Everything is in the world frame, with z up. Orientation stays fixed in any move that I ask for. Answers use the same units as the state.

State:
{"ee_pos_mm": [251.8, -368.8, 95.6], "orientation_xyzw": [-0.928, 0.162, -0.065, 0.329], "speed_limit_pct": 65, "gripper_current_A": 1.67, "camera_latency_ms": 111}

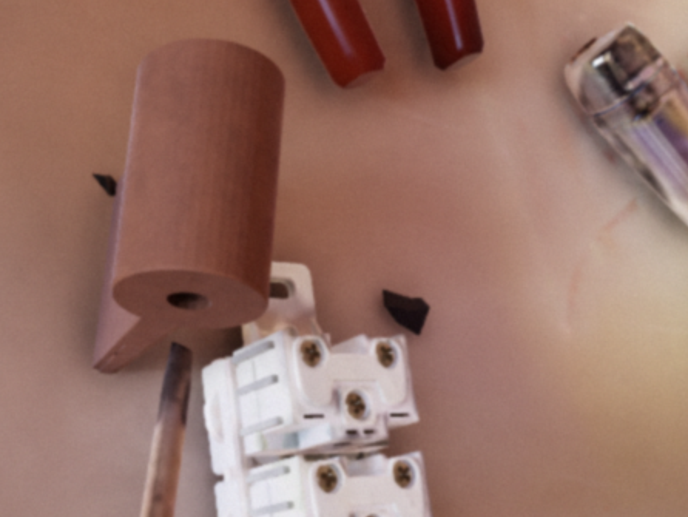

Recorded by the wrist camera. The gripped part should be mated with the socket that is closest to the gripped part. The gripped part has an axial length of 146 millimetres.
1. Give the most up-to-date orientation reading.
[-0.928, 0.162, -0.065, 0.329]
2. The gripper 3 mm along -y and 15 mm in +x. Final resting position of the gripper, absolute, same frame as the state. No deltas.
[266.8, -371.8, 95.6]
